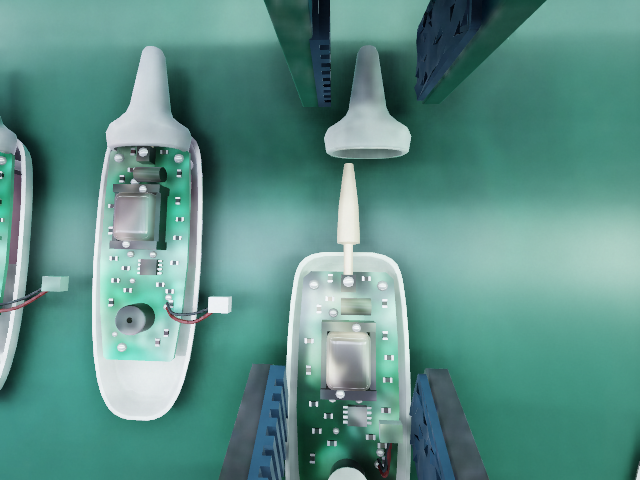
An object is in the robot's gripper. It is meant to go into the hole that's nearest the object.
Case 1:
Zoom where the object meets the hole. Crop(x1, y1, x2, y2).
crop(260, 90, 460, 290)
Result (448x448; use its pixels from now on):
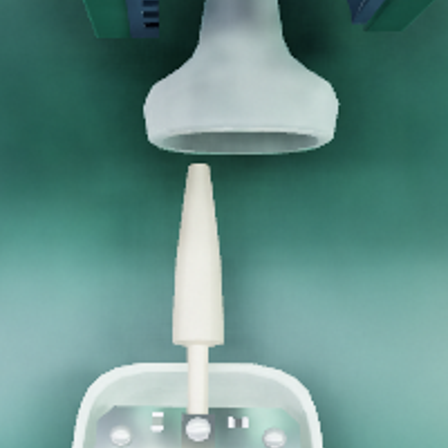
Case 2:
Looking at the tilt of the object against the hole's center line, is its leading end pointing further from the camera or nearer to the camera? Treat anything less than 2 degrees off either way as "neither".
further
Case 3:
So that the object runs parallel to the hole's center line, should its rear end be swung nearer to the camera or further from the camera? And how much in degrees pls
5 degrees further
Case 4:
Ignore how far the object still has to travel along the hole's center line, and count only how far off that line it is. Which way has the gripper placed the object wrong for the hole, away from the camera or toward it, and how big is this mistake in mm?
Toward the camera, 2.8 mm.
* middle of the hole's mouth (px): (239, 141)
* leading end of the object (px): (198, 166)
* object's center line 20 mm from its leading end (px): (198, 309)
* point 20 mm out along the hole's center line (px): (239, 281)
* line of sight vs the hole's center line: 71 degrees
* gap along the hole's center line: 4.4 mm
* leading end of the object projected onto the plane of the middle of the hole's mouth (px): (199, 135)
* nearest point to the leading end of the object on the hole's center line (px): (239, 172)
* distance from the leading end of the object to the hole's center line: 6.4 mm
